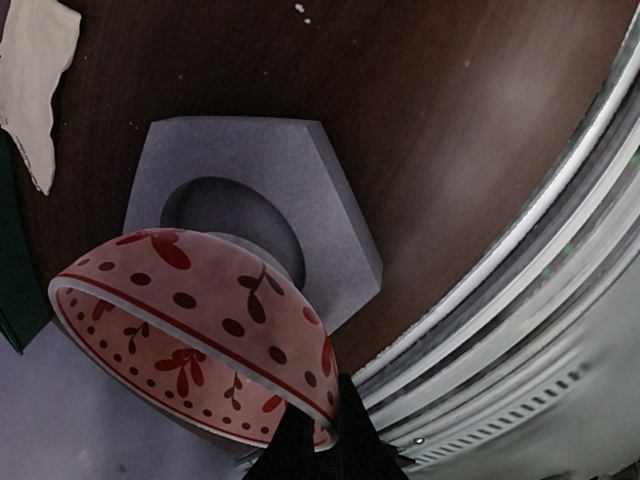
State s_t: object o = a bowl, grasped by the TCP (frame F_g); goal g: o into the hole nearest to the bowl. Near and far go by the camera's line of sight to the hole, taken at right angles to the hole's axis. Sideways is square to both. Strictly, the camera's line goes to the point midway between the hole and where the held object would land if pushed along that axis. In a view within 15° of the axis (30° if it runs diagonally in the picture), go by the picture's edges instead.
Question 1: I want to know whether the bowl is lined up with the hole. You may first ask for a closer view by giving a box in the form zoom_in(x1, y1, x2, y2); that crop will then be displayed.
zoom_in(70, 120, 430, 480)
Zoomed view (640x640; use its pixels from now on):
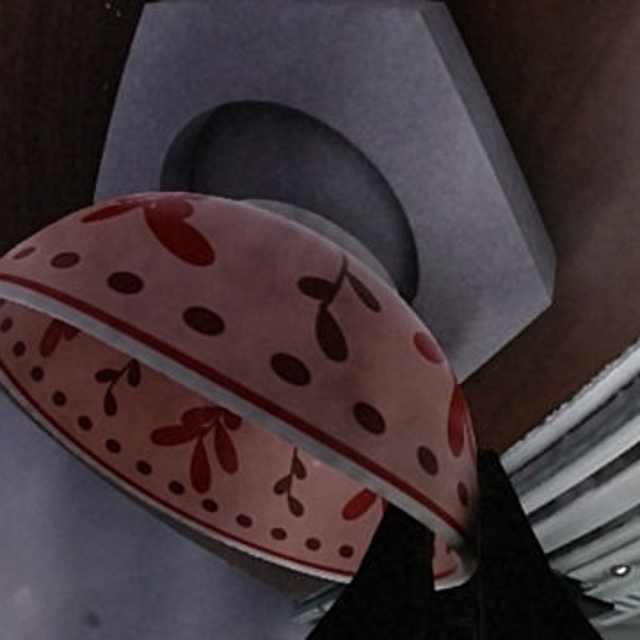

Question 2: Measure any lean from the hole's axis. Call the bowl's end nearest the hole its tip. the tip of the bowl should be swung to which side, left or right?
right

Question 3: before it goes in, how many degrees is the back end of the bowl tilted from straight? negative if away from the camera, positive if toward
-8°

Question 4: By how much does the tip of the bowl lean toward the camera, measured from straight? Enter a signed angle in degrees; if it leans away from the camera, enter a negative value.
8°

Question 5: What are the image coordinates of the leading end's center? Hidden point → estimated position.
(295, 287)

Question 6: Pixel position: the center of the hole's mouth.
(274, 247)

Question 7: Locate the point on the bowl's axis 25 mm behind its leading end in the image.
(252, 366)

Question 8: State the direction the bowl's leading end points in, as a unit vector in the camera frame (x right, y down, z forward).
[0.22, -0.62, 0.75]

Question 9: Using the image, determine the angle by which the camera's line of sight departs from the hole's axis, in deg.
44

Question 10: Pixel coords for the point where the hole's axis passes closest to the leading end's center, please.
(260, 262)

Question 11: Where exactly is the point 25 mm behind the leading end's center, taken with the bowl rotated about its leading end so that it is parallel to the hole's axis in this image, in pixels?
(245, 351)

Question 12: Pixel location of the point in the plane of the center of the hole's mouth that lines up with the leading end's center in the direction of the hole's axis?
(308, 271)

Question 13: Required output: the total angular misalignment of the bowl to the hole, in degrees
12
